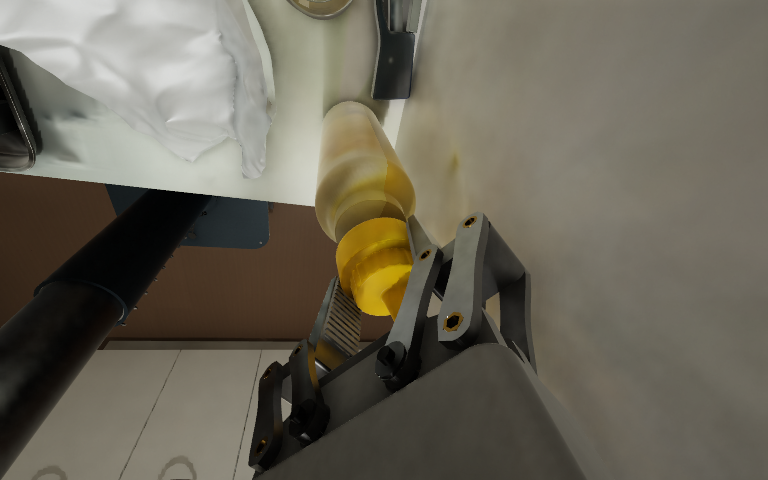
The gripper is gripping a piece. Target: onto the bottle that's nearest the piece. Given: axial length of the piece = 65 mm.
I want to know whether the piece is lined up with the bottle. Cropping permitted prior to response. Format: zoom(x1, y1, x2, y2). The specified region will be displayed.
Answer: zoom(270, 170, 470, 370)
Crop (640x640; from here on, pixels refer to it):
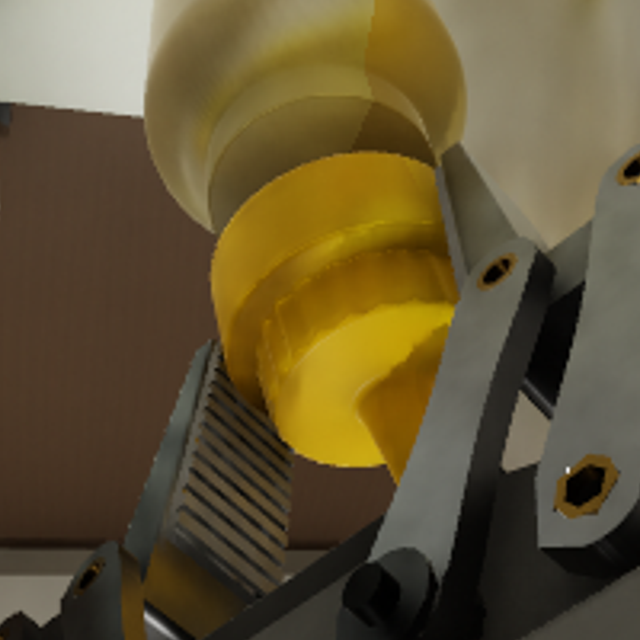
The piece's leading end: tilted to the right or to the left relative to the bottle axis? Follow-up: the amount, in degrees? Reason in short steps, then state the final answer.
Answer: Leading end at (345, 262)
30 mm back along its center line: (386, 374)
If it were straight, that would be at (367, 368)
The difference has a component of 17.6 px to the right
At about 5.76 px/mm, that's 17.6 / 5.76 = 3.1 mm
Its rear end leans asin(3.1 / 30) = 6° that way, so its leading end points to the left
Answer: Left, 6 degrees
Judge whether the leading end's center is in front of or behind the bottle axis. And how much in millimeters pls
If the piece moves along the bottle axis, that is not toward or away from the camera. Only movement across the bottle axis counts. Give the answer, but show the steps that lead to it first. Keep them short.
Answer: Leading end at (345, 262), bottle at (326, 199)
Gap along the axis ≈ 17.6 mm
Pushed straight on, it lands at (335, 213)
Its miss has a component of 14.6 px away from the viewer
Scale that way ≈ 3.87 px/mm
Offset = 14.6 / 3.87 = 3.8 mm
Answer: Behind, 3.8 mm
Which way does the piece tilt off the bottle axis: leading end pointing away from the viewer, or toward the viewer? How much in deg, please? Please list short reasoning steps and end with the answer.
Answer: Leading end at (345, 262)
30 mm back along its center line: (386, 374)
If it were straight, that would be at (367, 368)
The difference has a component of 11.0 px away from the viewer
At about 4.12 px/mm, that's 11.0 / 4.12 = 2.7 mm
Its rear end leans asin(2.7 / 30) = 5° that way, so its leading end points toward the viewer
Answer: Toward, 5 degrees
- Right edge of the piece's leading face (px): (473, 227)
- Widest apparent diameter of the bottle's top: 235 px
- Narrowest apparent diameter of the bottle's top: 195 px
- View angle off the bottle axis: 34 degrees
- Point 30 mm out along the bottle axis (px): (343, 289)
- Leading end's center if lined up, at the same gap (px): (335, 249)
